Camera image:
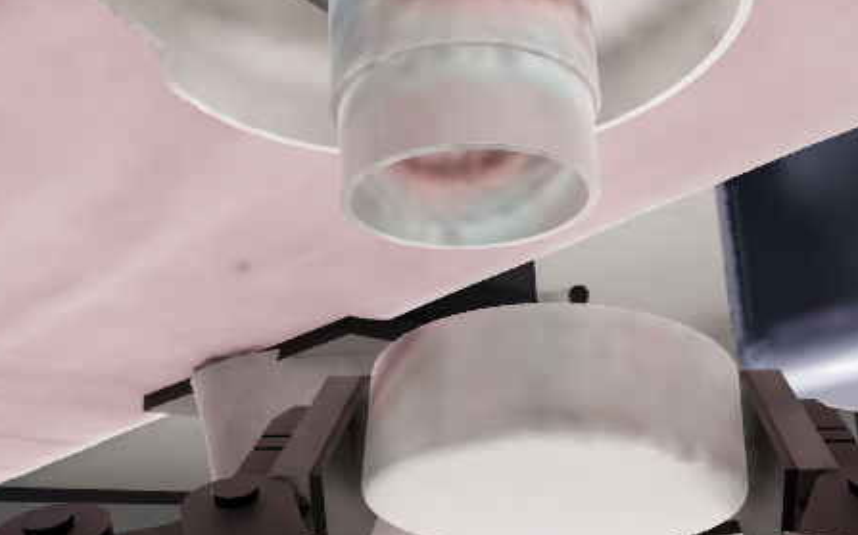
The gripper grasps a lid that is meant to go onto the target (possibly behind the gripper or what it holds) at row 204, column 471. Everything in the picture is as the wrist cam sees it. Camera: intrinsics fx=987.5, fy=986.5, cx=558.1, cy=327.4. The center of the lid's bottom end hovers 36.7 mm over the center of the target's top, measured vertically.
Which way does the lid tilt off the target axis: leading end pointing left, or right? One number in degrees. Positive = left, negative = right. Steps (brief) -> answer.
Leading end at x=555, y=386
10 mm back along its center line: x=555, y=448
If it were straight, that would be at x=560, y=451
The difference has a component of 5.3 px left
At about 6.67 px/mm, that's 5.3 / 6.67 = 0.8 mm
Its back end leans asin(0.8 / 10) = 5° that way, so its leading end points right
=> -5
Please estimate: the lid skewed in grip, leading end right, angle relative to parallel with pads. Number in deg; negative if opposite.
1
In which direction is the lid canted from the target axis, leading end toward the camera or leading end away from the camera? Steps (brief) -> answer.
If it were straight, the lid would be seen about 78° from end-on
It's seen about 67° from end-on
Its back end leans 78 - 67 = 11° toward the camera, so its leading end points away from the camera
=> Away
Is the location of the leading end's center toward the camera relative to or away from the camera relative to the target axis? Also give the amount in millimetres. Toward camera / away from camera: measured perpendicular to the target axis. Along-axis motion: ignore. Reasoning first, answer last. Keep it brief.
Leading end at x=555, y=386, target at x=471, y=204
Gap along the axis ≈ 36.7 mm
Pushed straight on, it lands at x=538, y=168
Its miss has a component of 31.6 px toward the camera
Scale that way ≈ 2.43 px/mm
Offset = 31.6 / 2.43 = 13.0 mm
=> 13.0 mm toward
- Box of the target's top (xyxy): [341, 144, 599, 249]
